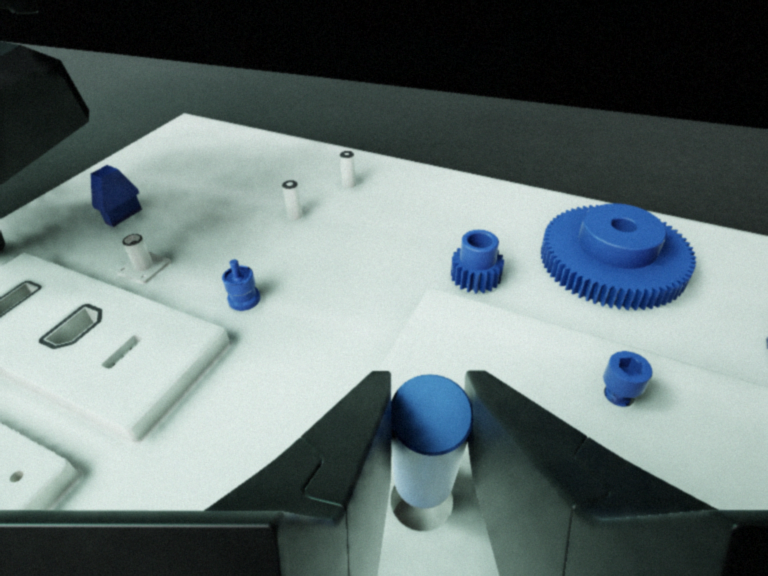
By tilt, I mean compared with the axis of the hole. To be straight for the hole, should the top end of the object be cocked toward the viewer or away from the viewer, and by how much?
Away from the viewer, 14°

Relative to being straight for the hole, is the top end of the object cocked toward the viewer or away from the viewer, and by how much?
Toward the viewer, 14°

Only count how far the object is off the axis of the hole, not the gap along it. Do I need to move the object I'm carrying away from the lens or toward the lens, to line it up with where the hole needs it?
I need to move it toward the lens.
